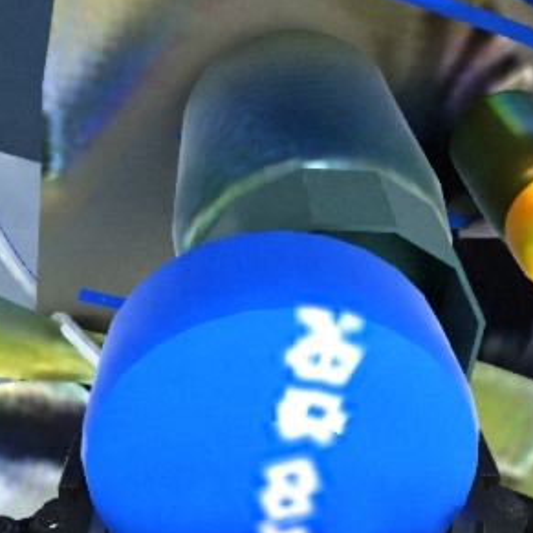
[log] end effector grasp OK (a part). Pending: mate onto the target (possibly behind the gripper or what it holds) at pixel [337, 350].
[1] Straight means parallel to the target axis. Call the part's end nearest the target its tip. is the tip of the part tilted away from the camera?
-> yes
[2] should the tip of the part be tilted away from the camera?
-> no
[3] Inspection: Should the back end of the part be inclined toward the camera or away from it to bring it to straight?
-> The back end should be inclined 4.5° away from the camera.
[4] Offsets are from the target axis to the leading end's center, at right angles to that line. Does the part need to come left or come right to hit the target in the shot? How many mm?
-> Right, 14.5 mm
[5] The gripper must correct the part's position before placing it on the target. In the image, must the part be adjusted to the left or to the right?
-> To the right
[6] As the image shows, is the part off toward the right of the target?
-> No
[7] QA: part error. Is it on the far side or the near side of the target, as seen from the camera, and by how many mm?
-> Near side, 2.0 mm
